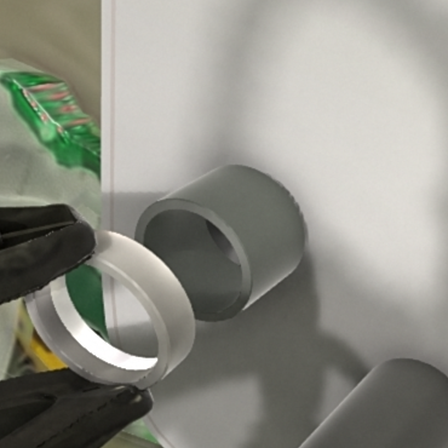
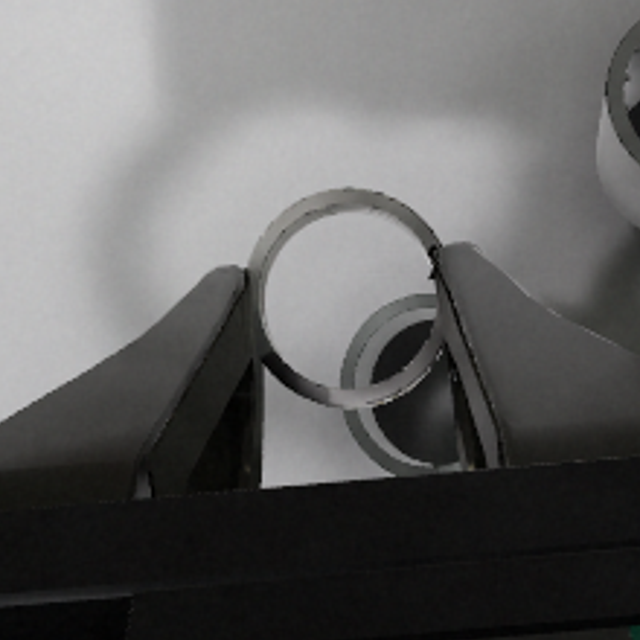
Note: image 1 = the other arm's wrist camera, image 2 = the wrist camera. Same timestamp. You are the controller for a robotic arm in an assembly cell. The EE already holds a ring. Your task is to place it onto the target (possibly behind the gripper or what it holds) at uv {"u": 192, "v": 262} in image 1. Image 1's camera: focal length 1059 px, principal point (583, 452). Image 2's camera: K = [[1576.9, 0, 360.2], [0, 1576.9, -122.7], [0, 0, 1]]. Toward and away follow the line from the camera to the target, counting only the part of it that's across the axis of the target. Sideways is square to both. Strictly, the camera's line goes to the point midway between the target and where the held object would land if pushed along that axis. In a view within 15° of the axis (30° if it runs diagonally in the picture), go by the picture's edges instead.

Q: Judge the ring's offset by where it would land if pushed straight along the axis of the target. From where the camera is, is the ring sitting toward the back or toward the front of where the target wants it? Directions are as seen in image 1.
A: front
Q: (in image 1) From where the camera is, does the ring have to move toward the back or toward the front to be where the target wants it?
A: back
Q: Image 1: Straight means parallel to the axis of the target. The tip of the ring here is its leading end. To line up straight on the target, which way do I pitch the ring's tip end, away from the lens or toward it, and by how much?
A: Away from the lens, 2°
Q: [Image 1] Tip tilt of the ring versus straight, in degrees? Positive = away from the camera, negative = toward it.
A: -2°
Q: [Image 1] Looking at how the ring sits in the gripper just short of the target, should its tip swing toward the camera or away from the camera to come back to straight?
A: Its tip should swing 2° away from the camera.
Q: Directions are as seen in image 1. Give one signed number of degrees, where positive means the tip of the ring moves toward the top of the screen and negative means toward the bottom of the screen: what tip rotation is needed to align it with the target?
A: -3
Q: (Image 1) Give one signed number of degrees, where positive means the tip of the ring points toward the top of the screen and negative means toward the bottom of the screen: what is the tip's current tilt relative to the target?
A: 3
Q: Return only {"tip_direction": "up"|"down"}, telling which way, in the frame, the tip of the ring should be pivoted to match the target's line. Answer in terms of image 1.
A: {"tip_direction": "down"}
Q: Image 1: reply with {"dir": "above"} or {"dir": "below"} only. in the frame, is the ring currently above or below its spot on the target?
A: {"dir": "above"}
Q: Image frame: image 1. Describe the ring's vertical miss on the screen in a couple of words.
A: Too far up
